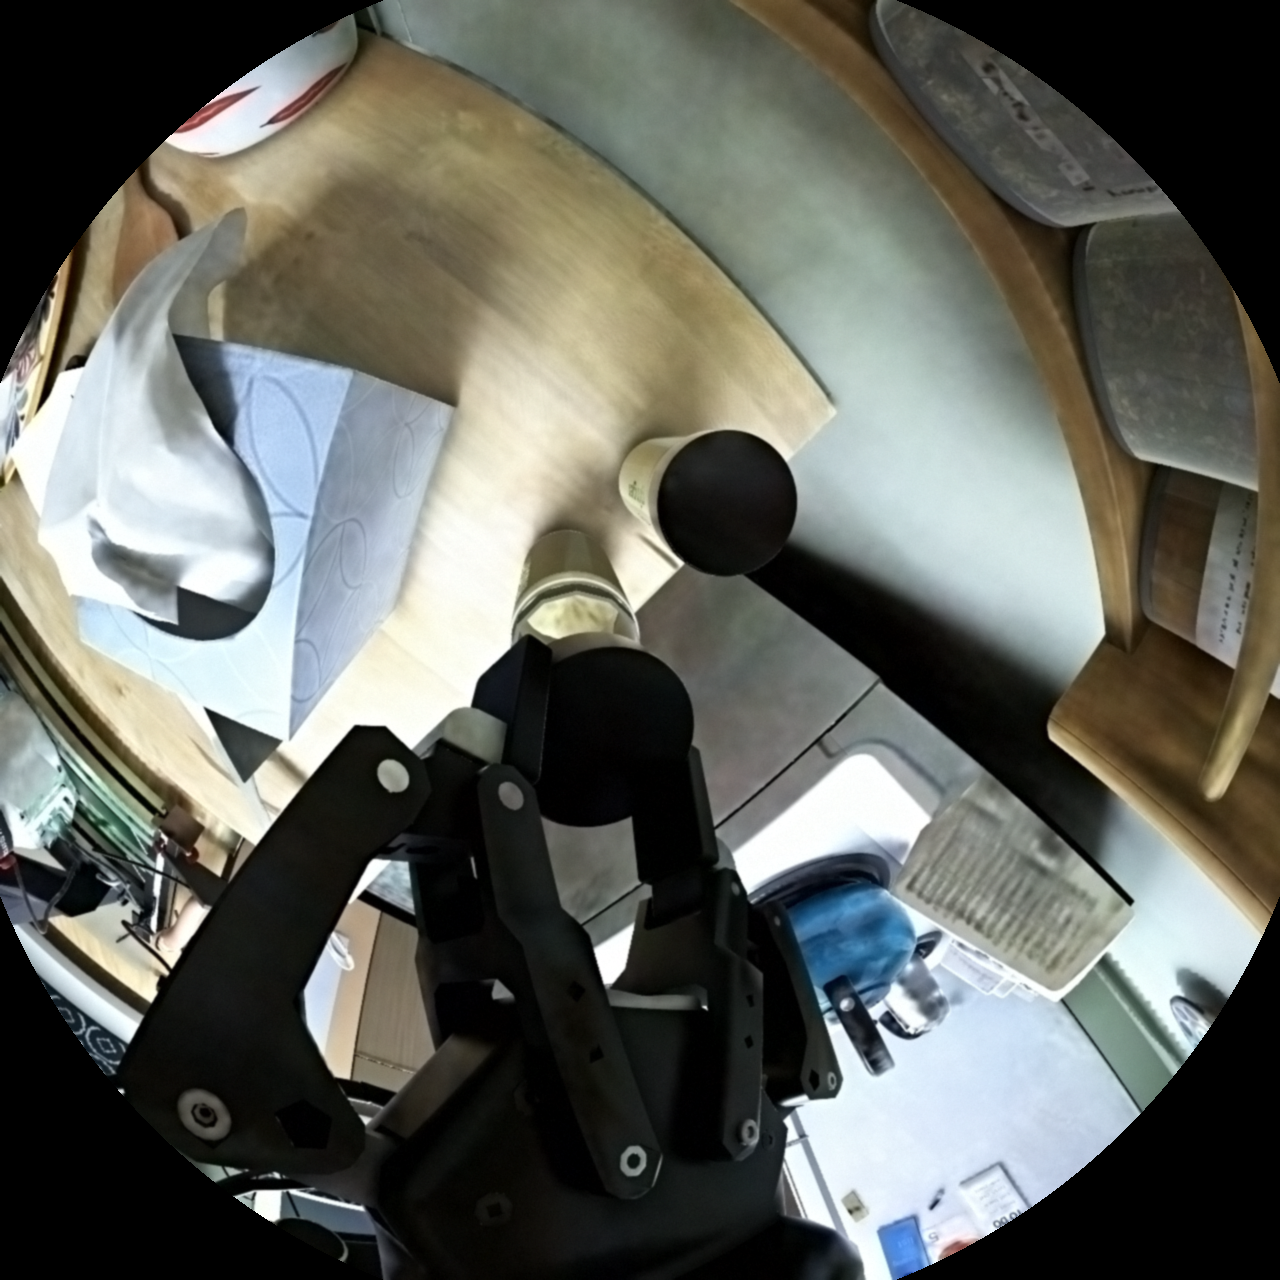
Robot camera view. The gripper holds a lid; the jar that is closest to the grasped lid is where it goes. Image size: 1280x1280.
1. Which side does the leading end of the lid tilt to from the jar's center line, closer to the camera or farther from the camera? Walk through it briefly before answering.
Leading end at (588, 723)
10 mm back along its center line: (601, 739)
If it were straight, that would be at (592, 745)
The difference has a component of 2.9 px closer to the camera
At about 3.27 px/mm, that's 2.9 / 3.27 = 0.9 mm
Its rear end leans asin(0.9 / 10) = 5° that way, so its leading end points farther from the camera
Answer: farther

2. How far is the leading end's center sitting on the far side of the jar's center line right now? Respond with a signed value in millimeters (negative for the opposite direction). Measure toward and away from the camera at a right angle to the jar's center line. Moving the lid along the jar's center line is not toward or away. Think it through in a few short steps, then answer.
Leading end at (588, 723), jar at (576, 654)
Gap along the axis ≈ 37.9 mm
Pushed straight on, it lands at (579, 662)
Its miss has a component of 7.9 px farther from the camera
Scale that way ≈ 2.71 px/mm
Offset = 7.9 / 2.71 = 2.9 mm
Answer: 2.9

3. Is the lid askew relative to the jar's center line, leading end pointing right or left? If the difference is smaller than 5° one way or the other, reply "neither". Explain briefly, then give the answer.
Leading end at (588, 723)
10 mm back along its center line: (601, 739)
If it were straight, that would be at (592, 745)
The difference has a component of 9.9 px right
At about 4.04 px/mm, that's 9.9 / 4.04 = 2.5 mm
Its rear end leans asin(2.5 / 10) = 14° that way, so its leading end points left
Answer: left
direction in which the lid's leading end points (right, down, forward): [-0.41, -0.26, 0.88]
